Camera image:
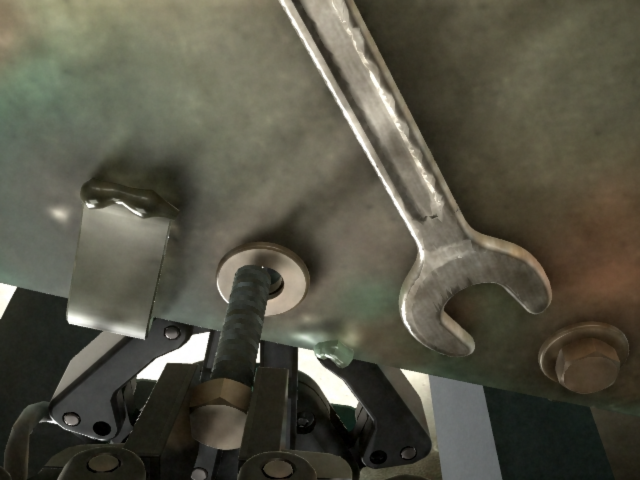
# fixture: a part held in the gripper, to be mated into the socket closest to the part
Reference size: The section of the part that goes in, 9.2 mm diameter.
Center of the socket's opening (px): x=262, y=283
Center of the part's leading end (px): x=253, y=276
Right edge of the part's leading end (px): x=271, y=279
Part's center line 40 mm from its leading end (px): x=226, y=402
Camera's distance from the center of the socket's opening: 19.2 cm
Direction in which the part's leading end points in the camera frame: [0.07, -0.61, 0.79]
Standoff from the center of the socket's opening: 1.5 mm
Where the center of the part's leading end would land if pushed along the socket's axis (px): x=253, y=273
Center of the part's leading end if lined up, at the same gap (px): x=261, y=287
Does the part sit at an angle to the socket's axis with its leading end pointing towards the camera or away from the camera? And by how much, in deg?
Towards, 1°
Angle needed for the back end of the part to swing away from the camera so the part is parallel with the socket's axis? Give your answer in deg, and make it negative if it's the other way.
-1
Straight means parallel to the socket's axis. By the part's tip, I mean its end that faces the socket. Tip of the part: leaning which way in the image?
Right
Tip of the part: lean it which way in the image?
Left
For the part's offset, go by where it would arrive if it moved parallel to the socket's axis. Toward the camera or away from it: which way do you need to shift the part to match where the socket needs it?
Away
